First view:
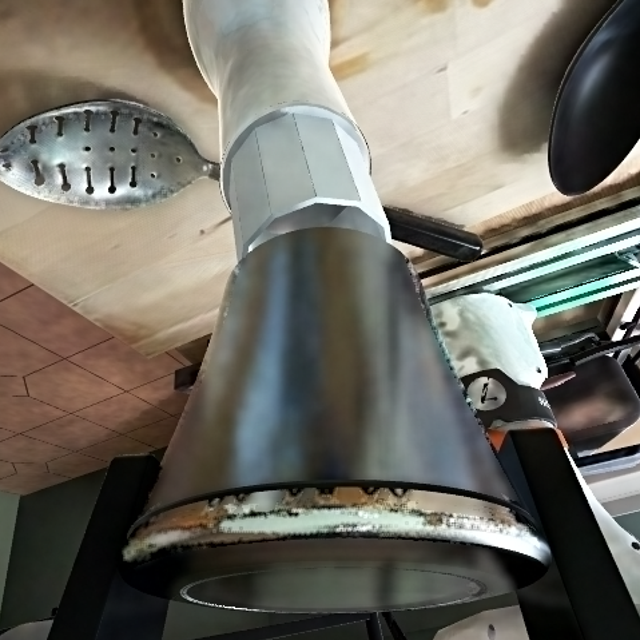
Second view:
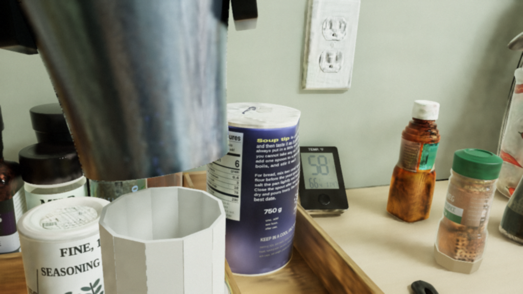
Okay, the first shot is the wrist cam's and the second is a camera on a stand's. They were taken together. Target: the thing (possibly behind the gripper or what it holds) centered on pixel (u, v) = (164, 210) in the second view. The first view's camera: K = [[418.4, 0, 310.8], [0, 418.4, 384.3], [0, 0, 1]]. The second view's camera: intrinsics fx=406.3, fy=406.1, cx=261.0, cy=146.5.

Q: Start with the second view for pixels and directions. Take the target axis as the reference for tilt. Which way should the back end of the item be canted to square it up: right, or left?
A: It should be canted right.

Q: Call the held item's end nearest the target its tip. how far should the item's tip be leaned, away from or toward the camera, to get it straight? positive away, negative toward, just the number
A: +7.4°

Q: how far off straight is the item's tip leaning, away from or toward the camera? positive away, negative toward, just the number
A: -7.4°

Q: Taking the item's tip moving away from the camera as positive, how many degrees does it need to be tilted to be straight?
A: 7.4°

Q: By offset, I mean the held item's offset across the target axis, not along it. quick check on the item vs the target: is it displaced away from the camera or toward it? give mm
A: away from the camera, 3 mm

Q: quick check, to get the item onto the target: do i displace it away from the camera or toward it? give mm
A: toward the camera, 3 mm

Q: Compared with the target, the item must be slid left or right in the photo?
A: Right

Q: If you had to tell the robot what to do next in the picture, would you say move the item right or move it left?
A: I'd say move it right.
